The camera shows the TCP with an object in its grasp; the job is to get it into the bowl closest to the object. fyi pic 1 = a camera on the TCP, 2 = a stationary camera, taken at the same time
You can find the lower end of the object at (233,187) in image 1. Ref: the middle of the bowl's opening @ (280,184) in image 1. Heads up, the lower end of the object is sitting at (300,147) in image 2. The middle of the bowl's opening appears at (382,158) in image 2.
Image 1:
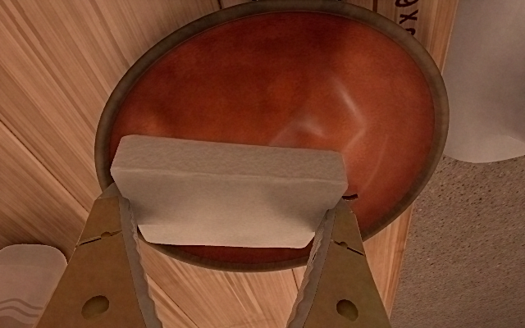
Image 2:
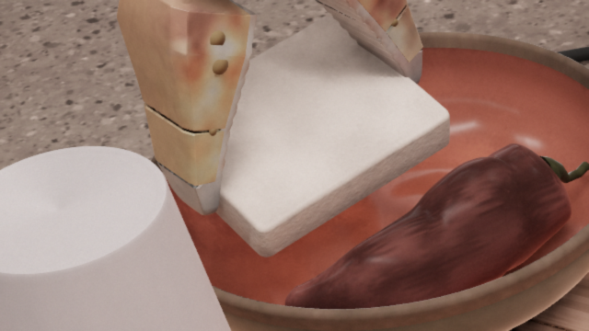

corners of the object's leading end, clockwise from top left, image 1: (120,131), (346,149), (302,221), (153,214)
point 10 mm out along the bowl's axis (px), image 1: (283,196)
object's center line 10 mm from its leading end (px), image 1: (232,204)
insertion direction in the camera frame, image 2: [0.15, 0.83, 0.54]
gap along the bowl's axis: 15.5 mm
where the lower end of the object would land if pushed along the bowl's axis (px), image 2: (306,179)
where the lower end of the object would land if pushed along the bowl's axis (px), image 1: (232,168)
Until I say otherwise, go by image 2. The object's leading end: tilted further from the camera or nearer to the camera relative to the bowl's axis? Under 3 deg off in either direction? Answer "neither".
further
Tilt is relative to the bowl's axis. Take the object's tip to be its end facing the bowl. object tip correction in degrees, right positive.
4.6
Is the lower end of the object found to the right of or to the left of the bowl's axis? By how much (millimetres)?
32.1 mm left
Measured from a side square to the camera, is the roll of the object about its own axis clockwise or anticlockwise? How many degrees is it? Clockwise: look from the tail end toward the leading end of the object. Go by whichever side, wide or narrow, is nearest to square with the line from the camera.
35.1 deg anticlockwise
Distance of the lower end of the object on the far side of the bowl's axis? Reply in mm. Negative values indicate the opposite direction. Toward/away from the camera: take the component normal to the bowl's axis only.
-5.7
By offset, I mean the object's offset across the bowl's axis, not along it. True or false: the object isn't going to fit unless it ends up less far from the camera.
False
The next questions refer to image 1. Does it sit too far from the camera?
No.
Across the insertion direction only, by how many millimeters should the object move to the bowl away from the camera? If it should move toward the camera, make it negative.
+19.0 mm
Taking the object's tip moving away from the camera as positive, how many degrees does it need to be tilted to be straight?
14.2°
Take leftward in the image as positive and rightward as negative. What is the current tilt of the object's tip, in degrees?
-7.7°
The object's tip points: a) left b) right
b
